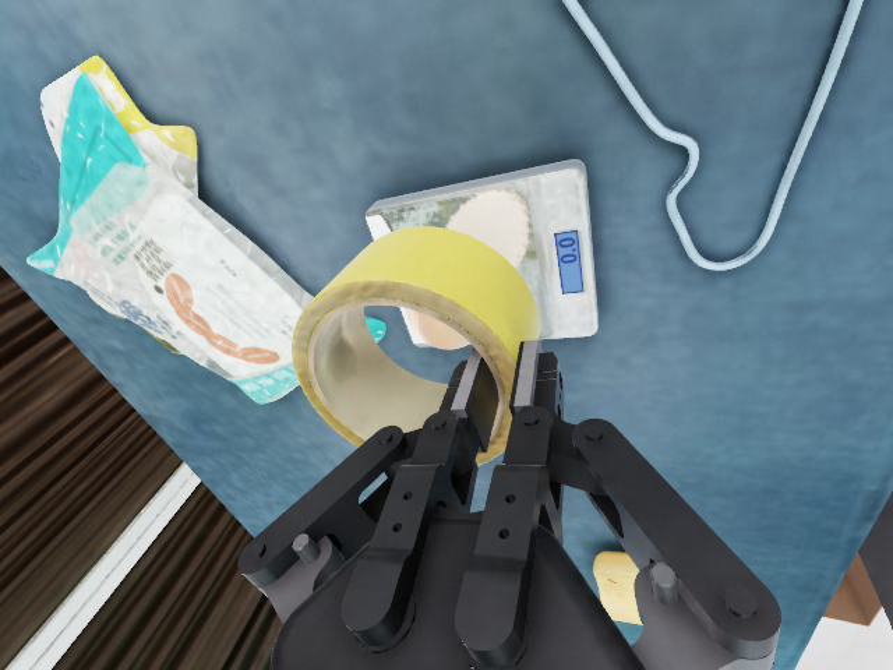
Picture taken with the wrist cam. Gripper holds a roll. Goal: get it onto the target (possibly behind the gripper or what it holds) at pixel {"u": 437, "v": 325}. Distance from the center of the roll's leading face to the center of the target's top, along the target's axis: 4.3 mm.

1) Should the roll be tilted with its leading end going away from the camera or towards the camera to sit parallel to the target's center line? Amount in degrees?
Towards, 4°

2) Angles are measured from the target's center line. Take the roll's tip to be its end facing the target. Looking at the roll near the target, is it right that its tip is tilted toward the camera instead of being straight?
No

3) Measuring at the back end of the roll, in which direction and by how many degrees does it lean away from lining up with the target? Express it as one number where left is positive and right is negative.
+2°

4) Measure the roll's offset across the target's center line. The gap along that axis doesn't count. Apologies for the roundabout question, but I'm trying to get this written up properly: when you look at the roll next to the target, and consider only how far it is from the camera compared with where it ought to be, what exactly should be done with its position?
Move it farther from the camera

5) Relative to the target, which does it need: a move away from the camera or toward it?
away
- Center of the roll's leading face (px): (437, 322)
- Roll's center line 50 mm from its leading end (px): (404, 386)
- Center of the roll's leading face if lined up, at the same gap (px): (434, 330)
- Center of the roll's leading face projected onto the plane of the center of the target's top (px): (440, 317)
